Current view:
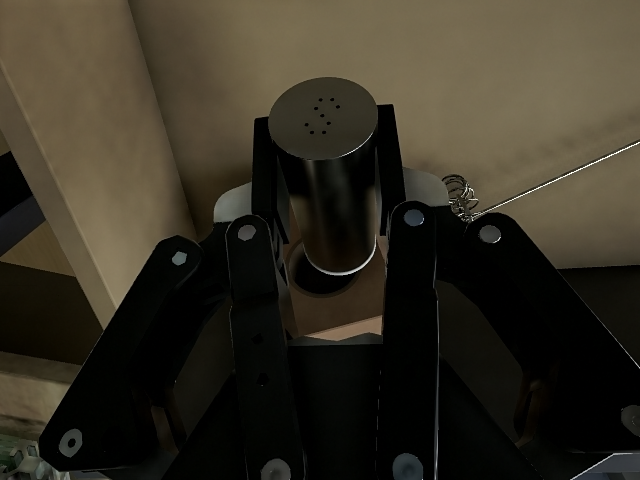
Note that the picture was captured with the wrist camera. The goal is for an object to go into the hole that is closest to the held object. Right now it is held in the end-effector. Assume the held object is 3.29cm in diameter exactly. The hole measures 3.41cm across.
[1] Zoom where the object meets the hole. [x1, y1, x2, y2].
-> [180, 30, 560, 410]
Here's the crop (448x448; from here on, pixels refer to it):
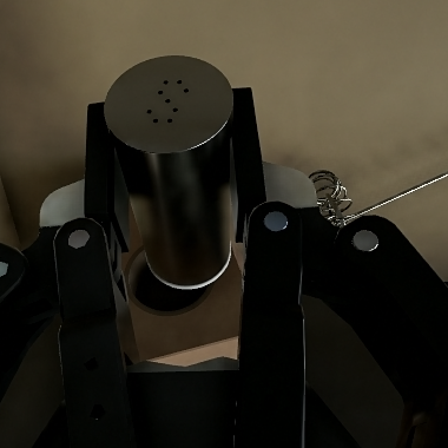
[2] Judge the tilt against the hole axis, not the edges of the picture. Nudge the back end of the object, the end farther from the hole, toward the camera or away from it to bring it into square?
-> Away from it
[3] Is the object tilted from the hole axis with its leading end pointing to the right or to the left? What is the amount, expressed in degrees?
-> 0.1° left
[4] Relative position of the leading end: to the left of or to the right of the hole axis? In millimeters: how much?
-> 9.2 mm right
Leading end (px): [188, 250]
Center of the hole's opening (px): [169, 274]
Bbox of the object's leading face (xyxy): [145, 214, 230, 289]
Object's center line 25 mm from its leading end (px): [183, 217]
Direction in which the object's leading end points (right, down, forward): [0.11, 0.46, 0.88]
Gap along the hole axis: 16.2 mm
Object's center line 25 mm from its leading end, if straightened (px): [181, 211]
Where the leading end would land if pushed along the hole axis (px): [191, 271]
